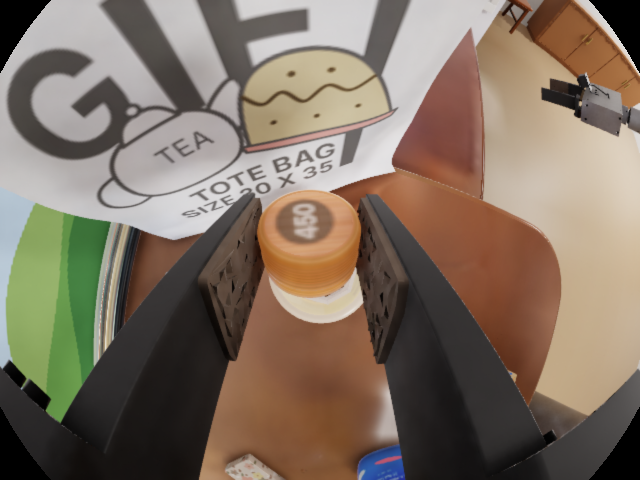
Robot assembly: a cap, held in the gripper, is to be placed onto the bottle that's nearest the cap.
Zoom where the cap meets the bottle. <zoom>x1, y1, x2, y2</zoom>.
<zoom>210, 170, 390, 350</zoom>
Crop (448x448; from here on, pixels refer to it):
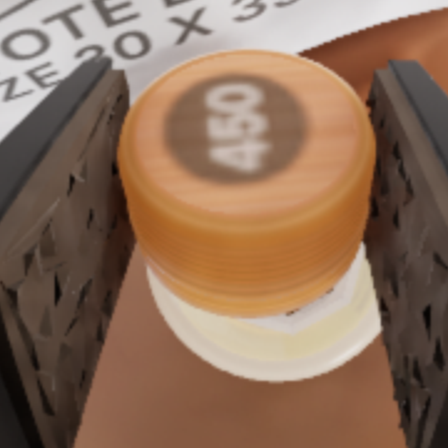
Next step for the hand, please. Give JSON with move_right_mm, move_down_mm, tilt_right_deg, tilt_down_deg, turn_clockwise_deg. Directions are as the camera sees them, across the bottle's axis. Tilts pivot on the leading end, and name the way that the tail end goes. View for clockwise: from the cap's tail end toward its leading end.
{"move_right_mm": 5.0, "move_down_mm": 4.7, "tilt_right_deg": 0, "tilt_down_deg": 32, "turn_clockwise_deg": 0}
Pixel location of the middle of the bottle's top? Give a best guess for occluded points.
(283, 250)
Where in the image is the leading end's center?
(249, 217)
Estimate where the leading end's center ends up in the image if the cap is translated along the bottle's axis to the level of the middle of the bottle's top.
(251, 220)
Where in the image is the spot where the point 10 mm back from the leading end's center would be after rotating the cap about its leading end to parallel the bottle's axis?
(247, 213)
